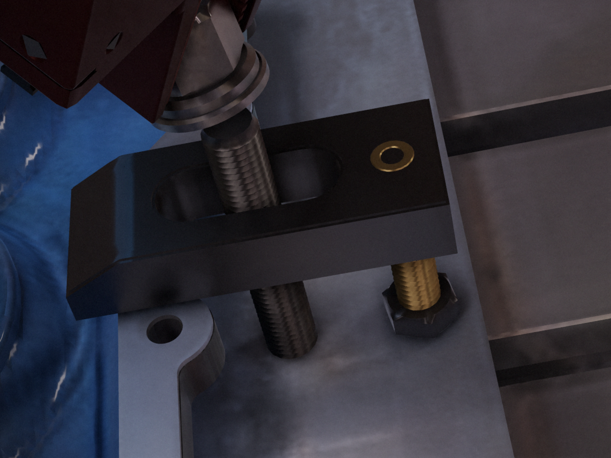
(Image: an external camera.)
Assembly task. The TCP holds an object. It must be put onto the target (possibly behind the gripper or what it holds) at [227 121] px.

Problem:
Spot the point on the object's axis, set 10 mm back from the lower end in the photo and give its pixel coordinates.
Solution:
x=192, y=58
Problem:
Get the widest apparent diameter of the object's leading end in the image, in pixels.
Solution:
131 px
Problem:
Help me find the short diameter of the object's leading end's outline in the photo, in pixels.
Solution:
64 px
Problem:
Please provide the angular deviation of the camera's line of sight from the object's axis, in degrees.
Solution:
61°
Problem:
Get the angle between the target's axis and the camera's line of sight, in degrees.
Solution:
49°
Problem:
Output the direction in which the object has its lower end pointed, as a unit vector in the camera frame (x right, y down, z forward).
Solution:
[0.33, 0.75, 0.58]
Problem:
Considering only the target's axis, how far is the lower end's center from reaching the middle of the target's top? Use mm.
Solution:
8.8 mm
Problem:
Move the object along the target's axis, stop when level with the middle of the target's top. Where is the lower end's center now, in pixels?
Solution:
x=216, y=118
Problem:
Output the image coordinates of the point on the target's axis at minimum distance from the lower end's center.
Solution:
x=219, y=95
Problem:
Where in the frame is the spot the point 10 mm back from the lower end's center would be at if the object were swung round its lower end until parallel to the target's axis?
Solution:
x=198, y=60
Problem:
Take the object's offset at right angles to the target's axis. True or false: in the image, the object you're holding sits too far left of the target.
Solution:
True
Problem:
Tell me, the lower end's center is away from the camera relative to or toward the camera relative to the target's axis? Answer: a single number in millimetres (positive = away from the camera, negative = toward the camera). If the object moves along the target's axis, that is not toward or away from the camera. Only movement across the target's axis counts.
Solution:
2.4
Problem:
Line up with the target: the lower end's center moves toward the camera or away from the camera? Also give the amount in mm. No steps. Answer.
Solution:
toward, 2.4 mm
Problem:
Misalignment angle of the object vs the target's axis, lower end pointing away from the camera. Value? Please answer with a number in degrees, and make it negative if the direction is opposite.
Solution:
-10
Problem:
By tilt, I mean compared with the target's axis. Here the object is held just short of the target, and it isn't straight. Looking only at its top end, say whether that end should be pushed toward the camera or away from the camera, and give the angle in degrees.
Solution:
Toward the camera, 10°
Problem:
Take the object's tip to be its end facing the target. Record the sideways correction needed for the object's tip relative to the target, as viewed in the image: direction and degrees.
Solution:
Left, 7°
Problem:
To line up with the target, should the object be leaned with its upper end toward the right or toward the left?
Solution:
Its upper end should be leaned toward the right.
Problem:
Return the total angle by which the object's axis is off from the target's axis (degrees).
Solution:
12°
